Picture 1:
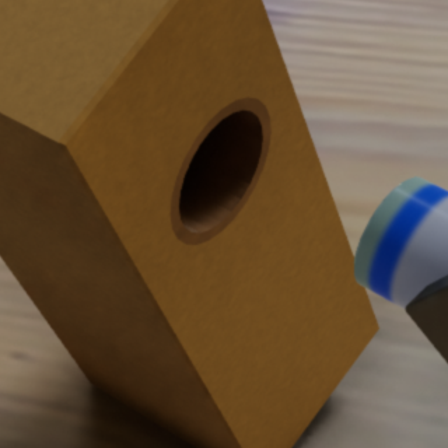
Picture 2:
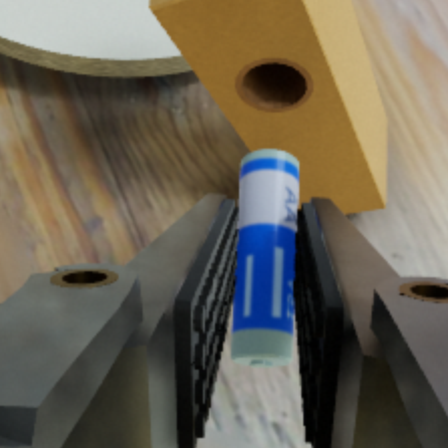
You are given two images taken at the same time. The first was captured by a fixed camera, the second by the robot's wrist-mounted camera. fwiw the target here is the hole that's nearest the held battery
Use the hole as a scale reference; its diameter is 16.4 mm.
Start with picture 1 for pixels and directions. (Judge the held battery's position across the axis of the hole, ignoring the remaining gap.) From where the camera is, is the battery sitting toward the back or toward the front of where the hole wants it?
front

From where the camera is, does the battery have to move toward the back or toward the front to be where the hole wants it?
back

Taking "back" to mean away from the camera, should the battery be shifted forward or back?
back

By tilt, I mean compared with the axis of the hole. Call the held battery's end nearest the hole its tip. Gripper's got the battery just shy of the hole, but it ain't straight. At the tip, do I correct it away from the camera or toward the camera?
Away

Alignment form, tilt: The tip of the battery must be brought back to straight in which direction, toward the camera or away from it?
The tip must be brought back 2.6° away from the camera.

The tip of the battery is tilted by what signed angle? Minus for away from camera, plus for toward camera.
+2.6°

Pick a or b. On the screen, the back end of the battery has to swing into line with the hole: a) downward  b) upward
b

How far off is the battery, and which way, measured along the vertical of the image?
2.5 mm toward the top

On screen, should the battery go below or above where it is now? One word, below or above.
below
